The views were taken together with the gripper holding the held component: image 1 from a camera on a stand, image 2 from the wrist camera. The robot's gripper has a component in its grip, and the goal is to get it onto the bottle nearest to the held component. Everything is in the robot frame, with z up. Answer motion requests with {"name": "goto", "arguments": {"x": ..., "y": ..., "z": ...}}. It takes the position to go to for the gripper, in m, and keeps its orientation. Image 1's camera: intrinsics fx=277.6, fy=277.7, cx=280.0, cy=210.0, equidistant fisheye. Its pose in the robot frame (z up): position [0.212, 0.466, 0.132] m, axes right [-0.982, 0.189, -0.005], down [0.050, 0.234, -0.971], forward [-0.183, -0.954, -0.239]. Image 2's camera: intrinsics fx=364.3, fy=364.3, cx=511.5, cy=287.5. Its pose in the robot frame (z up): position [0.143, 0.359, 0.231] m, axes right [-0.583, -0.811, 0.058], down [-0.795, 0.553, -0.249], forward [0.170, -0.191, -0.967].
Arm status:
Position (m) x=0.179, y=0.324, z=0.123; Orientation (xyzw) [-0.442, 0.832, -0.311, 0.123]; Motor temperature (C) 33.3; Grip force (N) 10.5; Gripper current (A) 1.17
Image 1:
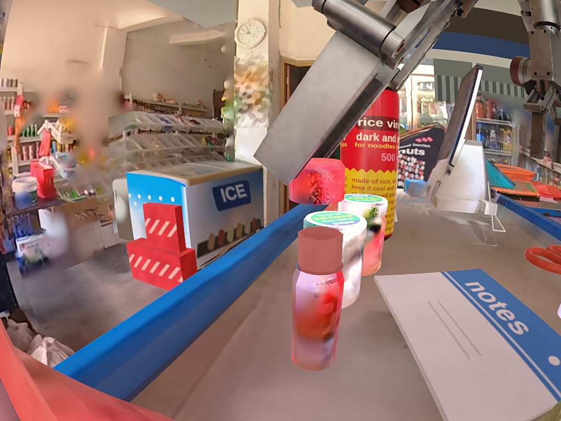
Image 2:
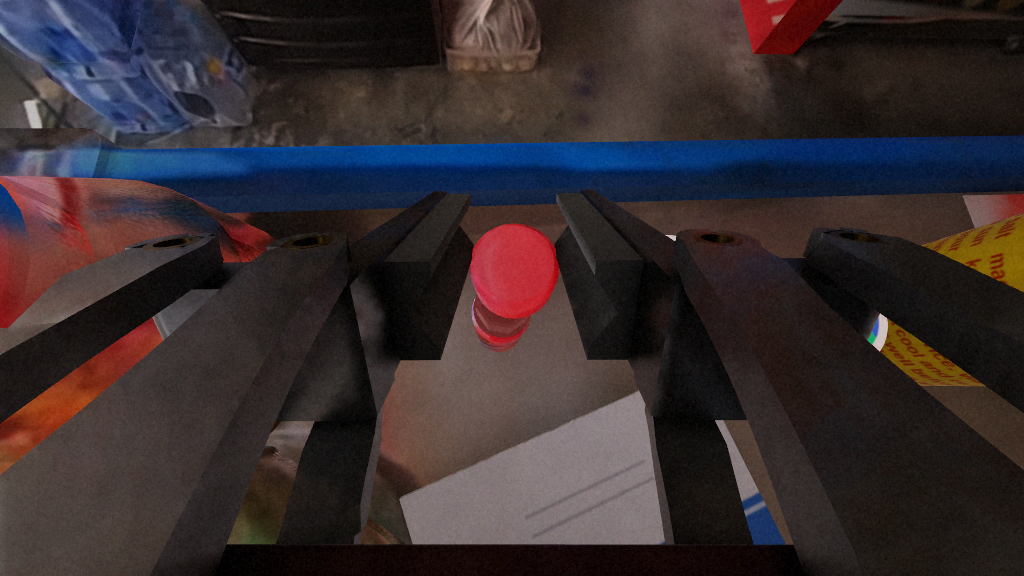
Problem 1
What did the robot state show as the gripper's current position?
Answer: x=0.179, y=0.324, z=0.123
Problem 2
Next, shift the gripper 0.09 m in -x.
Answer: {"name": "goto", "arguments": {"x": 0.089, "y": 0.324, "z": 0.123}}
